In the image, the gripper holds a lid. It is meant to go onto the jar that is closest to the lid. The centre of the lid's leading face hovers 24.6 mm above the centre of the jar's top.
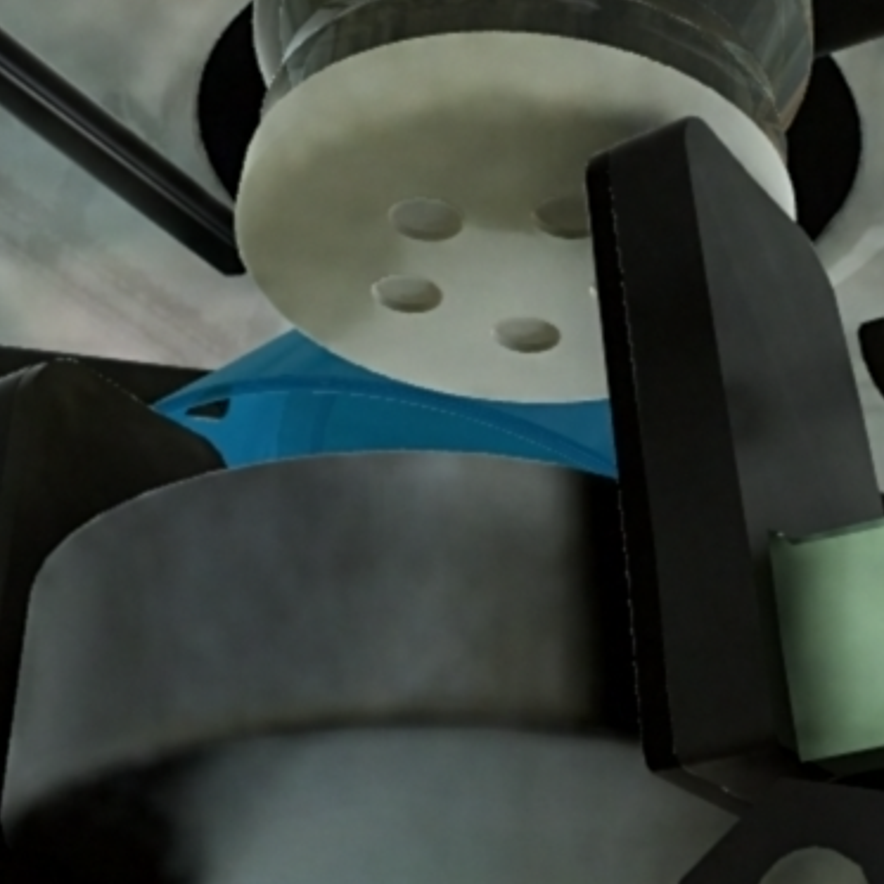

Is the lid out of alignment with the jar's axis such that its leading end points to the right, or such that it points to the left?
Left
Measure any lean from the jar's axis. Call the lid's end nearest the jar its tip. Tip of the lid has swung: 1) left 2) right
1
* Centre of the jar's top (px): (511, 274)
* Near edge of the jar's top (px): (534, 98)
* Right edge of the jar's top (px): (791, 302)
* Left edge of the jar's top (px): (231, 247)
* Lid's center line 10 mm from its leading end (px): (397, 776)
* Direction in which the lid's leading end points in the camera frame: [-0.03, -0.79, 0.61]
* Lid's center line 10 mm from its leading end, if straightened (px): (378, 775)
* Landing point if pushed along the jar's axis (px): (436, 270)
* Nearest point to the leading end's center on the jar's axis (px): (483, 614)
